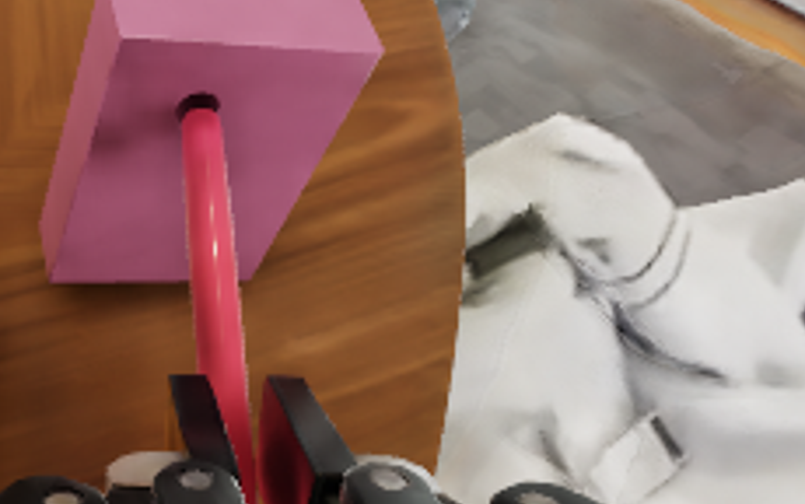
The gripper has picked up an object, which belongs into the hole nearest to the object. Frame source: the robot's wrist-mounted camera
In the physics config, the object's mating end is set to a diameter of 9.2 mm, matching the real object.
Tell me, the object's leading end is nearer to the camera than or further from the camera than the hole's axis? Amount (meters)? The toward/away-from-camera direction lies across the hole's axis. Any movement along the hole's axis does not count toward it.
0.000 m
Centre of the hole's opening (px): [197, 108]
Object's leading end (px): [200, 116]
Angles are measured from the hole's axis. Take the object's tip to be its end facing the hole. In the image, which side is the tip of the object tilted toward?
Right
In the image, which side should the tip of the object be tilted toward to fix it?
Left
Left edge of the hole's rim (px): [175, 116]
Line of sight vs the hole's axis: 47.3°
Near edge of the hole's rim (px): [192, 93]
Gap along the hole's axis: 0.002 m
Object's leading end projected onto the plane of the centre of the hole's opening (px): [198, 109]
